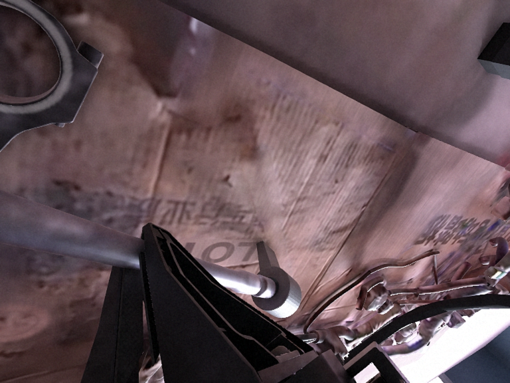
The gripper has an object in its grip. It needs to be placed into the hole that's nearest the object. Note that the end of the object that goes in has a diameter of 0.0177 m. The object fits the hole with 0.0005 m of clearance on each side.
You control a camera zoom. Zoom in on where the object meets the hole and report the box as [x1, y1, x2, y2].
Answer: [200, 230, 300, 330]
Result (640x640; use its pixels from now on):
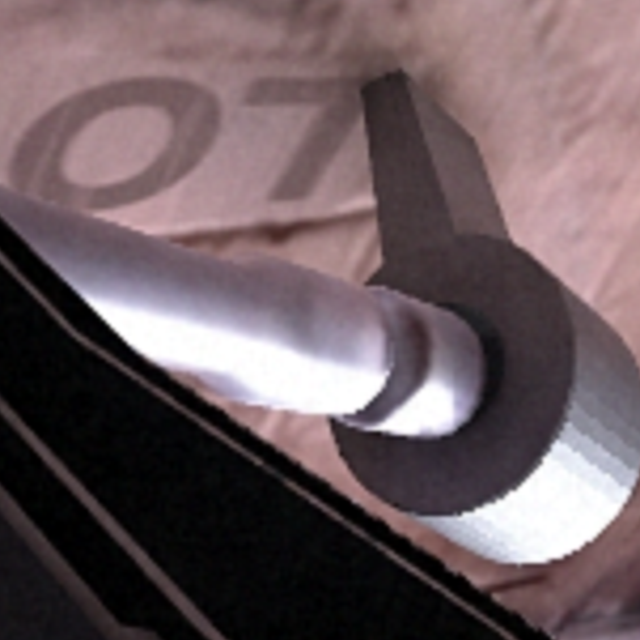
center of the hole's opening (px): [446, 366]
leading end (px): [429, 372]
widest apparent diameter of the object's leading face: 129 px
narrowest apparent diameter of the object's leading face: 115 px
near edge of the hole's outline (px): [494, 400]
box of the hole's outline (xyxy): [389, 302, 504, 433]
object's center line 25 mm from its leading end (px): [373, 356]
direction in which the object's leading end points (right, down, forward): [0.34, 0.39, 0.86]
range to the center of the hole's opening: 27.1 cm
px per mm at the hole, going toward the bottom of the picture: 7.0
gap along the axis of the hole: 3.3 mm
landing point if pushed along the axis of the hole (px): [439, 378]
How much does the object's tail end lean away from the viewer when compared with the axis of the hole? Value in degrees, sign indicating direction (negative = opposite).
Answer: -14
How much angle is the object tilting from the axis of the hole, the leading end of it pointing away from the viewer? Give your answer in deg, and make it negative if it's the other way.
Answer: 14
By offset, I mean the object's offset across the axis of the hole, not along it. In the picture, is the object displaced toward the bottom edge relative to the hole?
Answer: Yes
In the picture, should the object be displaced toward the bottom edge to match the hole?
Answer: No
